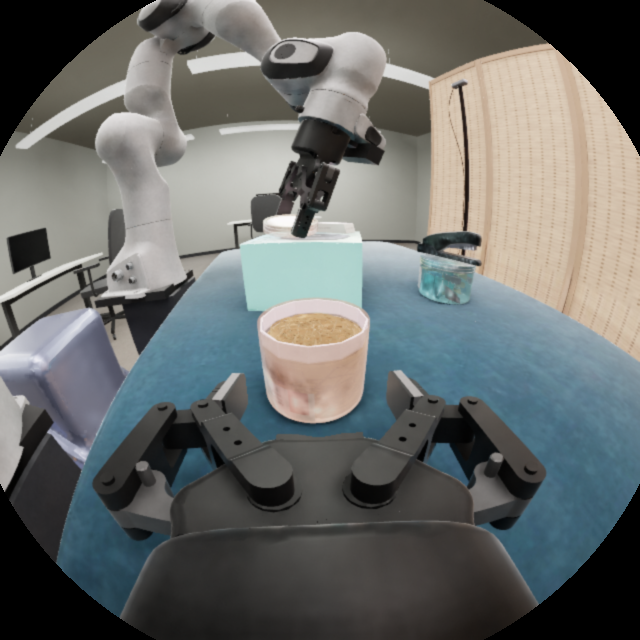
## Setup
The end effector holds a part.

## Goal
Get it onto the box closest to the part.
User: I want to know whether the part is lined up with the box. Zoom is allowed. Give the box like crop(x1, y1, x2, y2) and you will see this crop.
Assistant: crop(120, 100, 410, 390)
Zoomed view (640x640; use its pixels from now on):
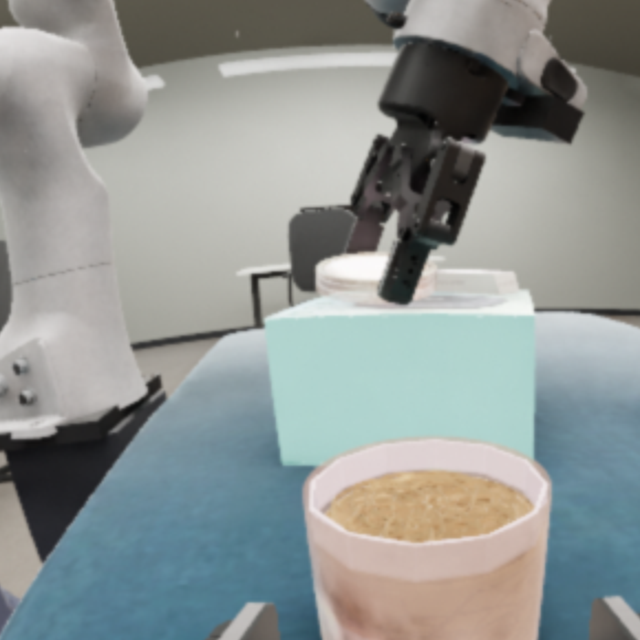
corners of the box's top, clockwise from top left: (262, 317), (341, 290), (528, 289), (535, 313)

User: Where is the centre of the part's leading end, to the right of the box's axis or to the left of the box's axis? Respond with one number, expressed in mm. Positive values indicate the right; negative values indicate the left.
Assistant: -28

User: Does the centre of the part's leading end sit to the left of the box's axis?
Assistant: yes

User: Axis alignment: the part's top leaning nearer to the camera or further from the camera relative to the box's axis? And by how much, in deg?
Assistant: 11.4° nearer
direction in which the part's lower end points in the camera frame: [-0.06, 0.80, 0.59]
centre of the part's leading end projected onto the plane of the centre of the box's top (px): (376, 300)
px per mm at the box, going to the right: 1.4
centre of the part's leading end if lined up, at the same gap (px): (416, 283)
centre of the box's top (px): (416, 297)
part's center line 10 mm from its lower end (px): (376, 272)
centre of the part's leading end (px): (376, 285)

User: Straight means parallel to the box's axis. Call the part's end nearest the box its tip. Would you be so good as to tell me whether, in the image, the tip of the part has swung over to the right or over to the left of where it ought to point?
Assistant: It has swung 3.3° over to the left.

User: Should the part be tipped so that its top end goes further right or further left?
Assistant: left
